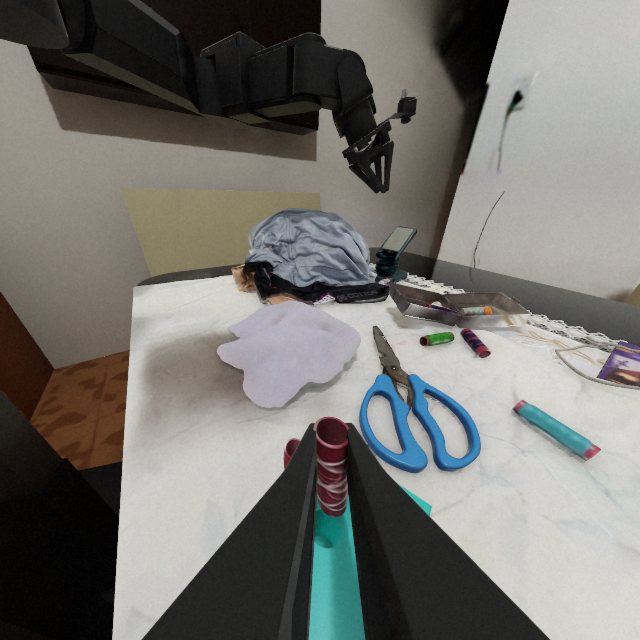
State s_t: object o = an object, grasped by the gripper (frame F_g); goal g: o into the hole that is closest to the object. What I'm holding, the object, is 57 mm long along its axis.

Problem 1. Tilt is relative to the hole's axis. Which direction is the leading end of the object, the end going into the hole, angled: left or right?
right

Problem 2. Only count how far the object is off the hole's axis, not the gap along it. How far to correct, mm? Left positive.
2.5 mm

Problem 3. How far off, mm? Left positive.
-2.5 mm

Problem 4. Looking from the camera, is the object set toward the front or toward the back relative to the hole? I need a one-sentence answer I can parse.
It is set toward the back.
